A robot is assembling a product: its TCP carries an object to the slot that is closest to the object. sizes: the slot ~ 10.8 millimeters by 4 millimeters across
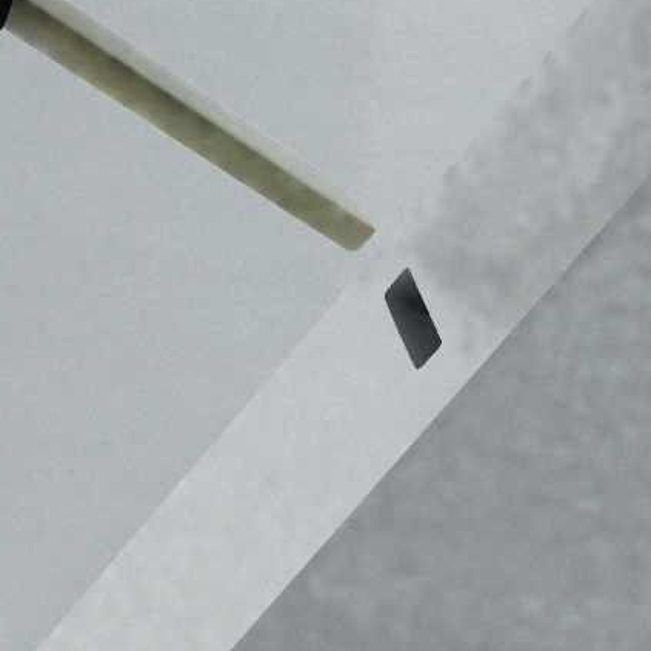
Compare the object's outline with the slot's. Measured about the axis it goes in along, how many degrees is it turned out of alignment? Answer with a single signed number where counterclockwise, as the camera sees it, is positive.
+11 degrees
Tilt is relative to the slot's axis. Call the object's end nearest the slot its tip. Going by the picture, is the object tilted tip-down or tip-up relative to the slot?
tip-down
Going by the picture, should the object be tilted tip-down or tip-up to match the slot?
tip-up
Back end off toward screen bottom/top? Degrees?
Toward screen top, 9°
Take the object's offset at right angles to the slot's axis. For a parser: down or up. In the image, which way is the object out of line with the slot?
up
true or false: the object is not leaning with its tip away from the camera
false
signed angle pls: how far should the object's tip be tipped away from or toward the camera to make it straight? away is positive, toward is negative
-5°
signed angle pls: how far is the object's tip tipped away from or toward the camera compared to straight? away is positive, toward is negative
+5°
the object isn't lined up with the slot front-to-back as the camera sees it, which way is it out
back, away from the camera
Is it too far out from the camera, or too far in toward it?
Too far out from the camera, 1.9 mm.
